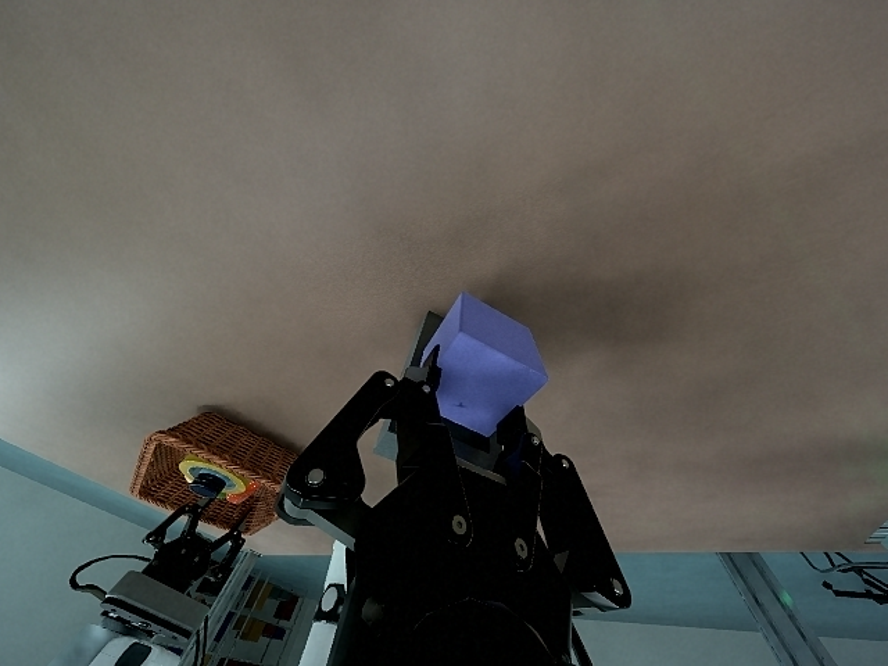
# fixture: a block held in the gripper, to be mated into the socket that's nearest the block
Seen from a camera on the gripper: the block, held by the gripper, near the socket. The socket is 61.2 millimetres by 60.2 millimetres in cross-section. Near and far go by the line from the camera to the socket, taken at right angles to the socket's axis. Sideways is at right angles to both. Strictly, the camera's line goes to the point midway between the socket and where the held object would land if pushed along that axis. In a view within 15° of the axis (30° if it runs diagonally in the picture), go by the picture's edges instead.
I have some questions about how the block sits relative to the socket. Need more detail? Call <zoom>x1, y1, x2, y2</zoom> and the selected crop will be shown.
<zoom>340, 290, 540, 490</zoom>
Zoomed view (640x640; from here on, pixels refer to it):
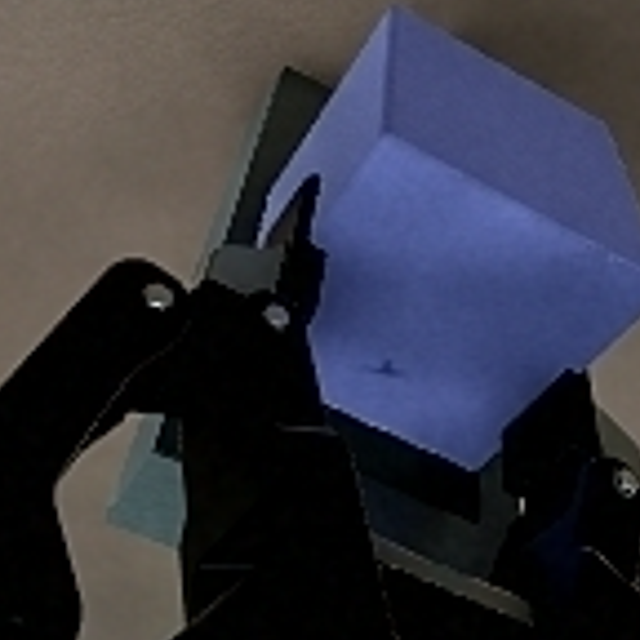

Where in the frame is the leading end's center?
(361, 321)

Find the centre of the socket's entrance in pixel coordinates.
(369, 361)

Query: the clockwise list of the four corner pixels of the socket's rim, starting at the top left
(277, 225), (475, 319), (481, 526), (226, 417)

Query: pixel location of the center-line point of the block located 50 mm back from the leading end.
(482, 171)

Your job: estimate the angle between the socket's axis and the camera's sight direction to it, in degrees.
46°

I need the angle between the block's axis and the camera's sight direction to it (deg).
52°

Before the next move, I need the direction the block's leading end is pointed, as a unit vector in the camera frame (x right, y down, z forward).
[-0.49, 0.73, 0.48]

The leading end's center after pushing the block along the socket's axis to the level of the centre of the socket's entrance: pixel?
(347, 338)

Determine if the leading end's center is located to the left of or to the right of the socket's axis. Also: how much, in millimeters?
left, 8 mm

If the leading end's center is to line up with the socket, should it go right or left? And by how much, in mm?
right, 8 mm

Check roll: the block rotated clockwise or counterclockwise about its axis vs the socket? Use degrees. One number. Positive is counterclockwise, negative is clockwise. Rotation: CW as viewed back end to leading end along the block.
0

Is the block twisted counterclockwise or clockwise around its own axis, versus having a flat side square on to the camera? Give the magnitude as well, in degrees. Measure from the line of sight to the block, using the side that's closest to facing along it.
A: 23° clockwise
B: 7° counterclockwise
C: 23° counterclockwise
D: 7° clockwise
C
